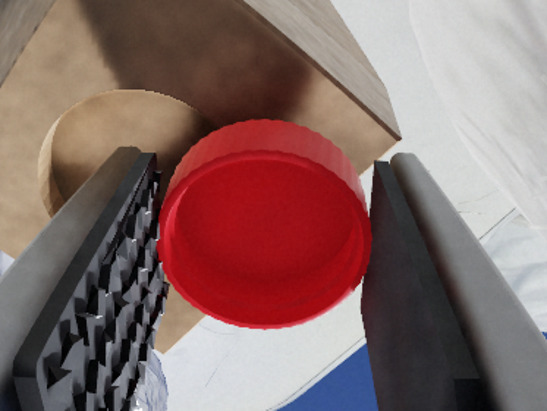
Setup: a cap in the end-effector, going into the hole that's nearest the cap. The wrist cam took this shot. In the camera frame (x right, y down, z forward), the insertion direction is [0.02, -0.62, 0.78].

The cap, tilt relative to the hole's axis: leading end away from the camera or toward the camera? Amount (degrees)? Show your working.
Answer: If it were straight, the cap would be seen about 32° from end-on
It's seen about 31° from end-on
Its back end leans 32 - 31 = 1° toward the camera, so its leading end points away from the camera
So: away, 1°

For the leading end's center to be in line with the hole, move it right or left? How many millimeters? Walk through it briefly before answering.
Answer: Leading end at [266, 207], hole at [137, 189]
Gap along the axis ≈ 6.9 mm
Pushed straight in, it lands at [268, 185]
Its miss has a component of 125.3 px right
Scale that way ≈ 6.06 px/mm
Offset = 125.3 / 6.06 = 20.7 mm
So: left, 20.7 mm

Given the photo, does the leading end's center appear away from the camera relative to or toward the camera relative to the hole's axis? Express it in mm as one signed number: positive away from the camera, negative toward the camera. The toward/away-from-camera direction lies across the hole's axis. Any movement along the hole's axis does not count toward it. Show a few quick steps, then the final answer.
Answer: Leading end at [266, 207], hole at [137, 189]
Gap along the axis ≈ 6.9 mm
Pushed straight in, it lands at [268, 185]
Its miss has a component of 38.1 px toward the camera
Scale that way ≈ 5.22 px/mm
Offset = 38.1 / 5.22 = 7.3 mm
So: -7.3
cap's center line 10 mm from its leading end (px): [263, 243]
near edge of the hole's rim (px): [158, 92]
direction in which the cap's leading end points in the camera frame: [0.00, -0.61, 0.79]
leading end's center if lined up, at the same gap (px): [128, 211]
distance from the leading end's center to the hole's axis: 21.9 mm
